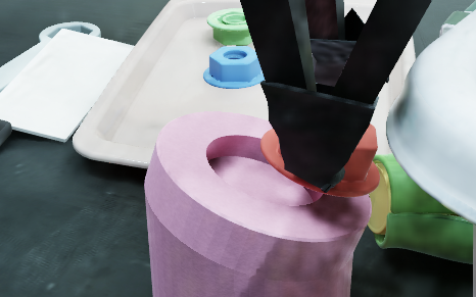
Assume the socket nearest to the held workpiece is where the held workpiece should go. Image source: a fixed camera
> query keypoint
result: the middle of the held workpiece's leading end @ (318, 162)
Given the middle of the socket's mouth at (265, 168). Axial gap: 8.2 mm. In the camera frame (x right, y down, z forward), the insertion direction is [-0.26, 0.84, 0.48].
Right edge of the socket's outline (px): (323, 192)
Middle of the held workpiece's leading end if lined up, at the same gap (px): (274, 144)
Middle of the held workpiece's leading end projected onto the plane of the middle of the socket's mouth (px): (308, 186)

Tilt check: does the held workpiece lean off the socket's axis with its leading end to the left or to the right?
Right

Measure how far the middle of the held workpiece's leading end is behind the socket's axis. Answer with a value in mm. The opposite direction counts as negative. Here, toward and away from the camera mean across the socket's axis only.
-0.1

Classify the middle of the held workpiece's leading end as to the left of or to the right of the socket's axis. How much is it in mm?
13.3 mm right

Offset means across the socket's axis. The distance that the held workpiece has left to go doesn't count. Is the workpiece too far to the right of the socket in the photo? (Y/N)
Y
